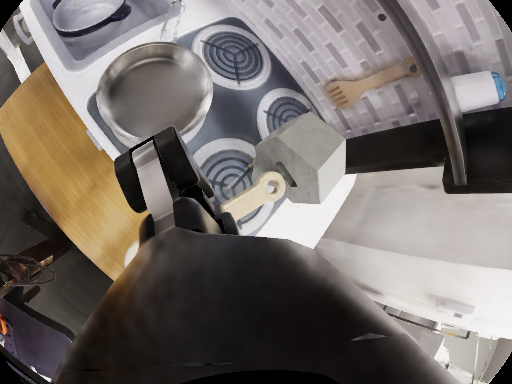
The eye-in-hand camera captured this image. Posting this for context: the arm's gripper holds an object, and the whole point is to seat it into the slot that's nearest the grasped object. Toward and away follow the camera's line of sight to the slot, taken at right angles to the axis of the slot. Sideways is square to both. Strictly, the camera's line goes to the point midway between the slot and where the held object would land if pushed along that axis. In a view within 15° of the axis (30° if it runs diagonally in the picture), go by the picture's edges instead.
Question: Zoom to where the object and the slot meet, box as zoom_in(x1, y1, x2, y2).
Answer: zoom_in(200, 120, 320, 240)
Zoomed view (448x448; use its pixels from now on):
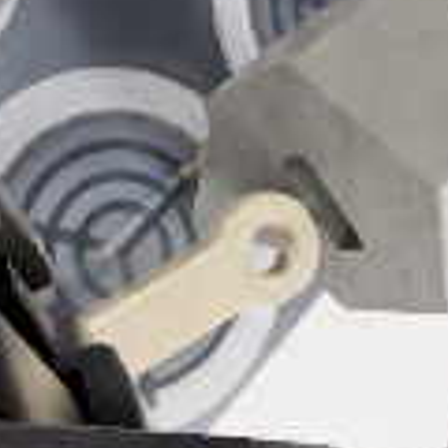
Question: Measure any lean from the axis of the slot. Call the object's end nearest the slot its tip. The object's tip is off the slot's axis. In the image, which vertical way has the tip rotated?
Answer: Down
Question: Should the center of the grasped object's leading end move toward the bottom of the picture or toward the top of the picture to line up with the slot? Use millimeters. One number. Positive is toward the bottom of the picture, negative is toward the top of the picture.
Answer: -1
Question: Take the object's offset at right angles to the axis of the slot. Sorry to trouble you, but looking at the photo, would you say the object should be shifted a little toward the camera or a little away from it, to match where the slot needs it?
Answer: toward
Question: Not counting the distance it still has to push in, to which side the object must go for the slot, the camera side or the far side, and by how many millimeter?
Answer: To the camera side, 10 mm.
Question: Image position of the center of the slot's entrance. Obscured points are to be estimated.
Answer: (322, 204)
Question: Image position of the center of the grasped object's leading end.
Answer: (306, 223)
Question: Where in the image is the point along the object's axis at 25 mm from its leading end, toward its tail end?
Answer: (227, 270)
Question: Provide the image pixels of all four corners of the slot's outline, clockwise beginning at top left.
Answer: (277, 160), (304, 154), (367, 249), (338, 251)
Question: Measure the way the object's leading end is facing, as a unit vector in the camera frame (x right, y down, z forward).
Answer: [0.81, -0.48, 0.35]
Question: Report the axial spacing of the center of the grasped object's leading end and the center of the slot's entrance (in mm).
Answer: 2
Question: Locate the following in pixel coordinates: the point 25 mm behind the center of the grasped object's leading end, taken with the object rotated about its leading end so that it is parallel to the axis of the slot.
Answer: (241, 287)
